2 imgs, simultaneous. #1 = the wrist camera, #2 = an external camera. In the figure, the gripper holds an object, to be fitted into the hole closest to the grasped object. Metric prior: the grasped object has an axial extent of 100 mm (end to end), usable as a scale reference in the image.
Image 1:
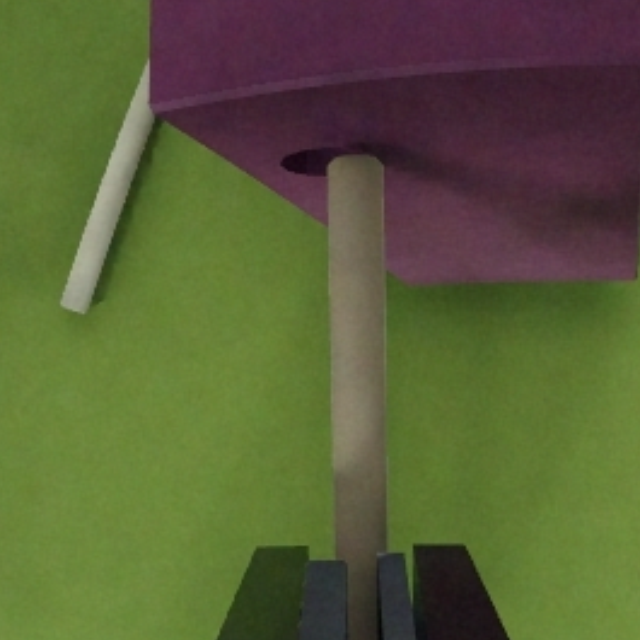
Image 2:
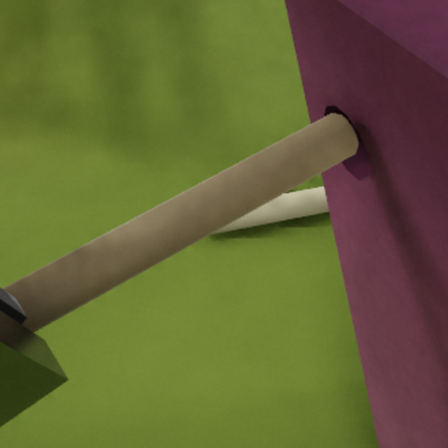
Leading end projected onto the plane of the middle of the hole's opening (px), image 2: x=359, y=125
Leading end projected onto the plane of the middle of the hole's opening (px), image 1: x=354, y=144
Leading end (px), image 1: x=355, y=159
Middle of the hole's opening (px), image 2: x=347, y=143
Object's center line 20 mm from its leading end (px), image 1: x=359, y=414
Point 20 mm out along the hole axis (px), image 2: x=151, y=239
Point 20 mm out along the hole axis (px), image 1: x=335, y=402
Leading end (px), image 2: x=348, y=130

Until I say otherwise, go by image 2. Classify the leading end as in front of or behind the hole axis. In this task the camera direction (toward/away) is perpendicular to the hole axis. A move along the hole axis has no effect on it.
In front

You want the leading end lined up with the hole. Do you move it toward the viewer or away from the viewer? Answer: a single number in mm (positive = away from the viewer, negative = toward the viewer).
5.0
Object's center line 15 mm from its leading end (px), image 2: x=198, y=212

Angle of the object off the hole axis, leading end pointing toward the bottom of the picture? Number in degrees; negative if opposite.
-2.7

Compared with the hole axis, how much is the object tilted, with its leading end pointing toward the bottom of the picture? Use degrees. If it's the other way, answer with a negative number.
-2.7
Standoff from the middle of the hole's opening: 1.2 mm

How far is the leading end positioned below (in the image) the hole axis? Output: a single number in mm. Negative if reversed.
-1.0

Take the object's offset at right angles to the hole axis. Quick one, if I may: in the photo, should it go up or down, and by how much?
Down, 1.0 mm

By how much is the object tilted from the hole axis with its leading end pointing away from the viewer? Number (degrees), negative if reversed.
-4.4
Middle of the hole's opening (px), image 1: x=330, y=162
